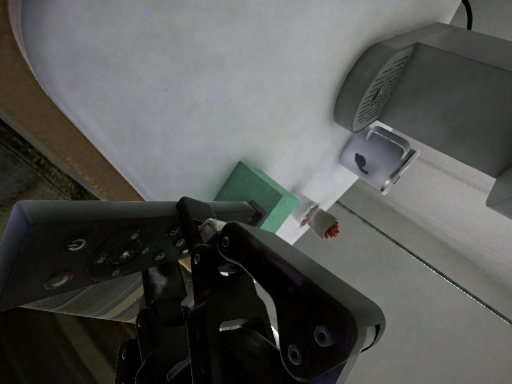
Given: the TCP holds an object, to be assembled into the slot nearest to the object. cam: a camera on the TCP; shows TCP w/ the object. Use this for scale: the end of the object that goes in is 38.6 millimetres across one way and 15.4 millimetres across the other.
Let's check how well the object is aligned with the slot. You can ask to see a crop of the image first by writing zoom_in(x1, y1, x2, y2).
zoom_in(80, 80, 320, 320)
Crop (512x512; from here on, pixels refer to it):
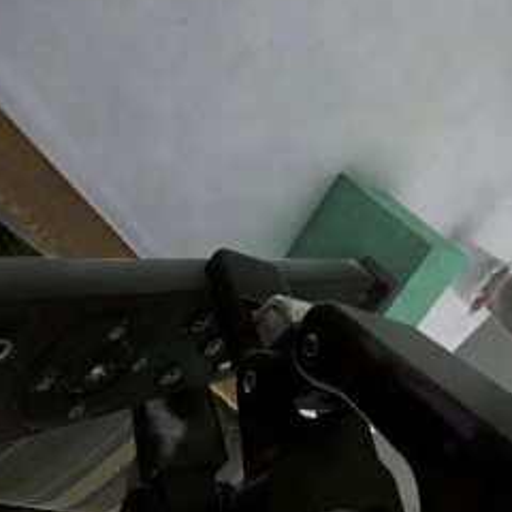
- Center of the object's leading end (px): (339, 302)
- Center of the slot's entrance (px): (348, 312)
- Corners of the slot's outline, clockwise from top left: (361, 262), (390, 287), (336, 362), (310, 335)
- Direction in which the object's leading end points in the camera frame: [0.46, 0.04, 0.89]
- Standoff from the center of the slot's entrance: 2.0 mm
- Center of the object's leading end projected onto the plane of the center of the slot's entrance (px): (342, 302)
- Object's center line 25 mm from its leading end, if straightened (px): (305, 302)
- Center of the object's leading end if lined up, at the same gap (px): (346, 312)
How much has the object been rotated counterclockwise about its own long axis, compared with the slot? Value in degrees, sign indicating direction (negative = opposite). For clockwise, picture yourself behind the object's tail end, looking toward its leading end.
1
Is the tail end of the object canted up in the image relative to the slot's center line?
No
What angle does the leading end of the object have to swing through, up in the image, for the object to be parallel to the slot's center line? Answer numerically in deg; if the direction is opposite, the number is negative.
-4
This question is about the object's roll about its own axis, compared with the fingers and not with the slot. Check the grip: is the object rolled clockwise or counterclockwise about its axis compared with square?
Counterclockwise
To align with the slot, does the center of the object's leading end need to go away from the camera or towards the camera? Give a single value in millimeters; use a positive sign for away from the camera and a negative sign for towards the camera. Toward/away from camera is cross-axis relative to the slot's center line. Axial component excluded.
-3.3
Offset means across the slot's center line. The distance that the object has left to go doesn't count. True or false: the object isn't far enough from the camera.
False
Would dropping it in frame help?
Yes
